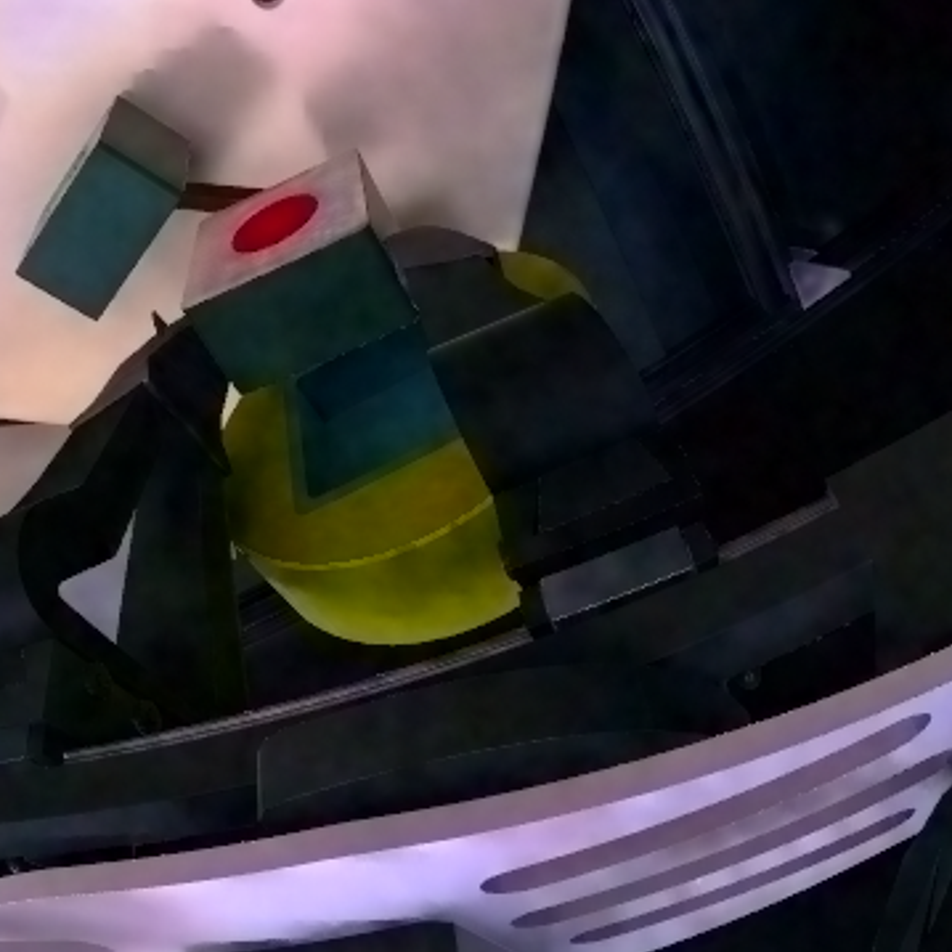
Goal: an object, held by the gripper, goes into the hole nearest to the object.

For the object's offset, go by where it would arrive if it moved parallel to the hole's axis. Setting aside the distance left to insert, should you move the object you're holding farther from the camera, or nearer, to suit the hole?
Nearer
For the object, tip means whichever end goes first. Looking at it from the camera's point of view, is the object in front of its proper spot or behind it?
behind
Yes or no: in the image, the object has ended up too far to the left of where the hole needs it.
Yes
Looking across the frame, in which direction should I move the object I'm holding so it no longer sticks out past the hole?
To the right.
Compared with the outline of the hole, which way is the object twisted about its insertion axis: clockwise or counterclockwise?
It's twisted clockwise.
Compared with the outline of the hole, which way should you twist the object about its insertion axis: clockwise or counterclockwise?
Twist it counterclockwise.
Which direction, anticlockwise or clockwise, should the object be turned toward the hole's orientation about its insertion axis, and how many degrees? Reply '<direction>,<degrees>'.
anticlockwise,4
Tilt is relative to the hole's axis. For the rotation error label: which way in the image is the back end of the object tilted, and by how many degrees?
Right, 3°
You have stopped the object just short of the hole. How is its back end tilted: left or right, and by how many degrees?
Right, 3°
